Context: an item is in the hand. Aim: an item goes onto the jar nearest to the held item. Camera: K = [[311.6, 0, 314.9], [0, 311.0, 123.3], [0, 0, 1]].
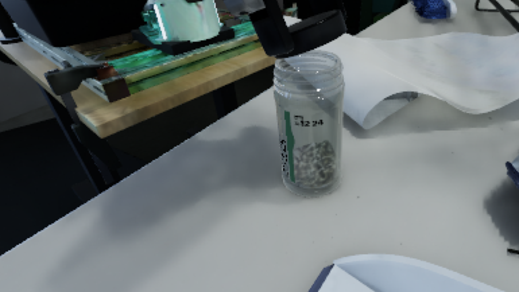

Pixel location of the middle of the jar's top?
(307, 60)
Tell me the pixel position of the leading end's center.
(310, 43)
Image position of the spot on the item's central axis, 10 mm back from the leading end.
(304, 28)
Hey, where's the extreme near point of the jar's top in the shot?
(308, 73)
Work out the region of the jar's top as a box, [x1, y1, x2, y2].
[274, 49, 341, 73]
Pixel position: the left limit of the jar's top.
(274, 61)
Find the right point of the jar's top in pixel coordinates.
(341, 59)
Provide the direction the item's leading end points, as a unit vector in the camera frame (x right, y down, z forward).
[0.35, 0.85, 0.39]
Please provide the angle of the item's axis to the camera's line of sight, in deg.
81 degrees
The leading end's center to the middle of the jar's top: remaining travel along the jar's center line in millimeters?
8.8 mm
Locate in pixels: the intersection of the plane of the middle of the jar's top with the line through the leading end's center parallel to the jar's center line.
(310, 56)
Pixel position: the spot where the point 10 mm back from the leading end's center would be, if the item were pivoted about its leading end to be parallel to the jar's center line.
(309, 27)
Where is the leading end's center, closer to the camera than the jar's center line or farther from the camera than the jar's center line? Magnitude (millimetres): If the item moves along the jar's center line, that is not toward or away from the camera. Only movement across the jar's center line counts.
Unclear from this view: probably between 4.0 mm farther and 15.0 mm farther. A closer look or another angle would help.
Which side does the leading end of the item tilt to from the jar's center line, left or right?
right
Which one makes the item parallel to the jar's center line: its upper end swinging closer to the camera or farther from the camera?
closer
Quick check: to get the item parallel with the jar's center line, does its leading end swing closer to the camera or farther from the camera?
farther
